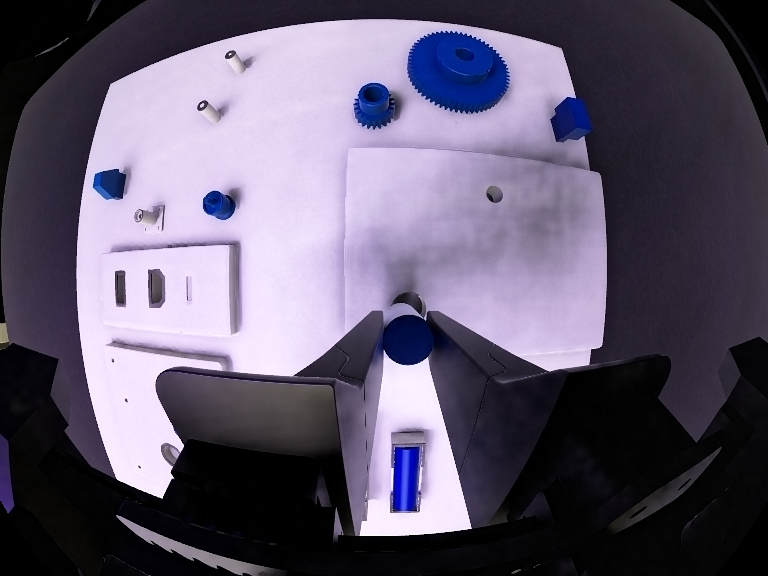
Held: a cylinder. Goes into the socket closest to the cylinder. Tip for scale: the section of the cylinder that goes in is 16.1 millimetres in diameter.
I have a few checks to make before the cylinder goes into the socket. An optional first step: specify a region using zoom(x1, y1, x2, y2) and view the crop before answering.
zoom(340, 270, 440, 370)
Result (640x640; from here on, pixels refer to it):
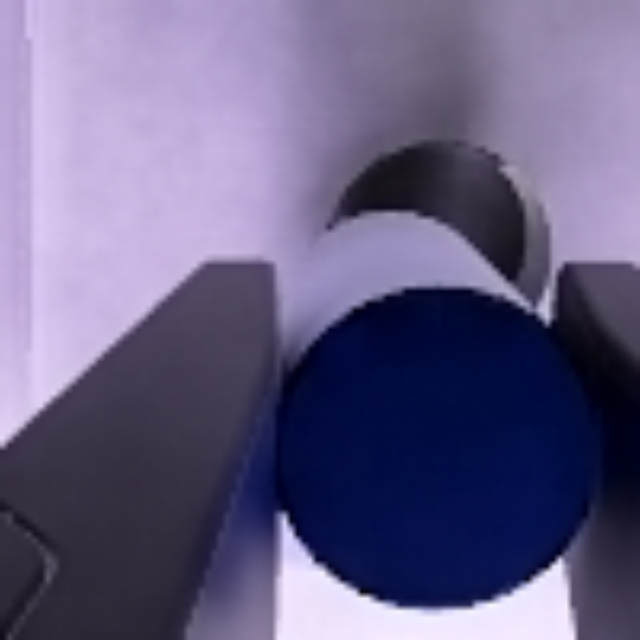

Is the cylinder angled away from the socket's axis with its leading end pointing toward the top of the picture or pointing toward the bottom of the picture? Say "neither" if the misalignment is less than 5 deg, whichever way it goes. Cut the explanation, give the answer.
neither

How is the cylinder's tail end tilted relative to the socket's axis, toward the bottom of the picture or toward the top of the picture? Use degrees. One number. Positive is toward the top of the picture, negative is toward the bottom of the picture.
+1

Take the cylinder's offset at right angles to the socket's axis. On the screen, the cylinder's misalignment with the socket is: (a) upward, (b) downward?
(b) downward

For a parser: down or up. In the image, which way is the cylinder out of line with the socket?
down
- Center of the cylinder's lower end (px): [389, 320]
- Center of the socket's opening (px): [439, 255]
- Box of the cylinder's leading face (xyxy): [280, 211, 498, 428]
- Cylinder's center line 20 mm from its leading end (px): [405, 361]
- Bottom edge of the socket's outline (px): [438, 367]
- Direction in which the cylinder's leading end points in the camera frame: [0.01, -0.02, 1.00]

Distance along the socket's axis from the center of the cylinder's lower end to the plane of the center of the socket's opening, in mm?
Unclear when looking along the axis: probably 0 to 13 mm. A side view would settle it.
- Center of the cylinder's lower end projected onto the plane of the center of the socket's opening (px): [387, 314]
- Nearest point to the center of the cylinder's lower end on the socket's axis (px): [443, 260]
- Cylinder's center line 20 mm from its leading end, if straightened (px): [409, 367]
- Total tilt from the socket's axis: 1 deg
